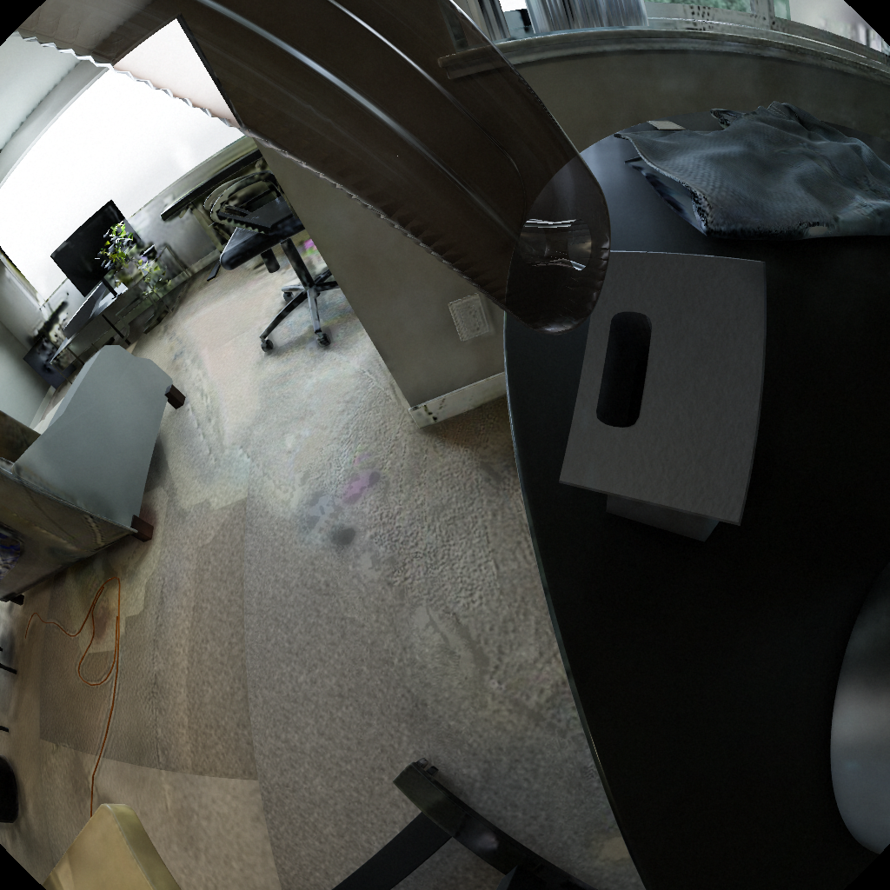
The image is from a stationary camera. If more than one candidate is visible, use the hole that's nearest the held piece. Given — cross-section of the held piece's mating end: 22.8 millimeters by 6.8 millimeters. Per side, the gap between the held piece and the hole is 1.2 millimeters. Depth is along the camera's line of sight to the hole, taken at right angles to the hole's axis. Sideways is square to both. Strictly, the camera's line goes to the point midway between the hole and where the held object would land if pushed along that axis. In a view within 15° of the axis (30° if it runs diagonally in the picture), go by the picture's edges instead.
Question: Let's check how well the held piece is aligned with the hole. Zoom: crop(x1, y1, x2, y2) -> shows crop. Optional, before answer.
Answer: crop(300, 130, 720, 550)
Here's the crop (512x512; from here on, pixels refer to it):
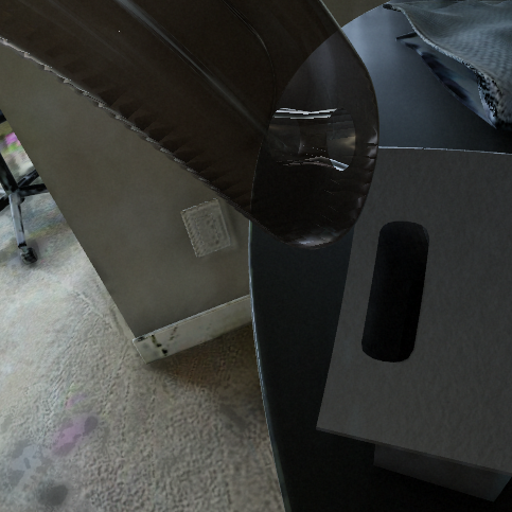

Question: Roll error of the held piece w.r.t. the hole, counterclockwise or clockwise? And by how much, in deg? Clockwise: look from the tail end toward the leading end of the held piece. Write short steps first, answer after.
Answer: Across its leading end, its midline runs from (336, 237) to (364, 135)
Matched to the hole, that would run from (343, 237) to (357, 135)
So it's rolled about 7° clockwise
Final answer: clockwise, 7°

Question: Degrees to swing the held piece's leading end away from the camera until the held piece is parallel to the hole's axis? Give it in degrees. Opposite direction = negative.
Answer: 3

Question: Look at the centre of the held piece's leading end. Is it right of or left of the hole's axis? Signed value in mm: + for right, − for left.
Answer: 2.0

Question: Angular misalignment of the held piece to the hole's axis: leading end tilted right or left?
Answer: right

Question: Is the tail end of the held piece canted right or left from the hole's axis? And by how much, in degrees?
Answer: left, 4°

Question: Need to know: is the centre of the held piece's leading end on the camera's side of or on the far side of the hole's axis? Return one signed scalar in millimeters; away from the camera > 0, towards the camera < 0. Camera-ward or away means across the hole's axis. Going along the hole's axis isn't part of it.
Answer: 2.1
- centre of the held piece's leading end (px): (351, 184)
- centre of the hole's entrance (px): (396, 288)
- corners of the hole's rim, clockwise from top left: (381, 219), (431, 223), (410, 366), (358, 357)
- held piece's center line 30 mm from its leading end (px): (191, 6)
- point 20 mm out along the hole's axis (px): (369, 244)
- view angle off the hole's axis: 20°
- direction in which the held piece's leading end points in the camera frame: [0.63, 0.15, 0.76]

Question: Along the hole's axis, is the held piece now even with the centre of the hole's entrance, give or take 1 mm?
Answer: no
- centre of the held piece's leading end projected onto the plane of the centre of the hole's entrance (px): (401, 272)
